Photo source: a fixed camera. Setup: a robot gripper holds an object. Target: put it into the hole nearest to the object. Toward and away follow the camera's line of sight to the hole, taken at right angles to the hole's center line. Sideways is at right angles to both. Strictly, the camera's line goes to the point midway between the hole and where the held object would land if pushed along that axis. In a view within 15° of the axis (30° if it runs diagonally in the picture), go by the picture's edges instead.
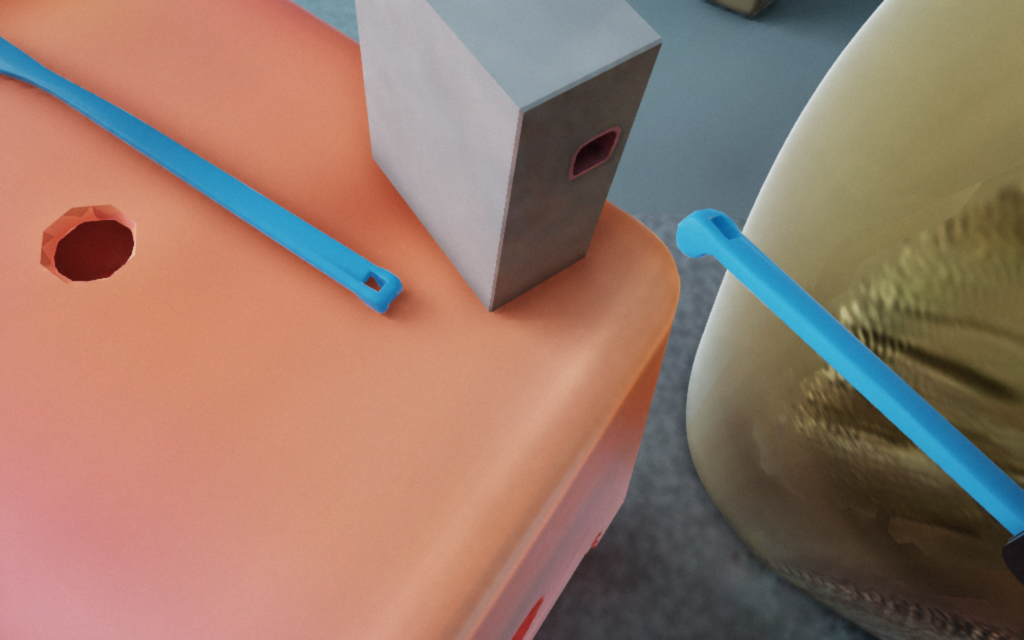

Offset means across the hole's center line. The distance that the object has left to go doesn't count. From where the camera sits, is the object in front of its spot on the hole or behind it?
in front

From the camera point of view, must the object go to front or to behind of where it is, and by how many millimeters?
To behind, 11 mm

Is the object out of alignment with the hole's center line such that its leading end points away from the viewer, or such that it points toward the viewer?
away

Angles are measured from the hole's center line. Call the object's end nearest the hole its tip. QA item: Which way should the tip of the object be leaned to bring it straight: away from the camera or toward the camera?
The tip should be leaned 7° toward the camera.

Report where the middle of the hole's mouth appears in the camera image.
(594, 152)

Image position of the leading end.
(691, 219)

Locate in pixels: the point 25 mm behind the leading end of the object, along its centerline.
(802, 332)

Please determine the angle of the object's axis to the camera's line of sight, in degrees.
68

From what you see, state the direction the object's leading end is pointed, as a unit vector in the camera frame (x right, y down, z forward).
[-0.55, -0.72, 0.42]

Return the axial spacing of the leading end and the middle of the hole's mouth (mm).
25
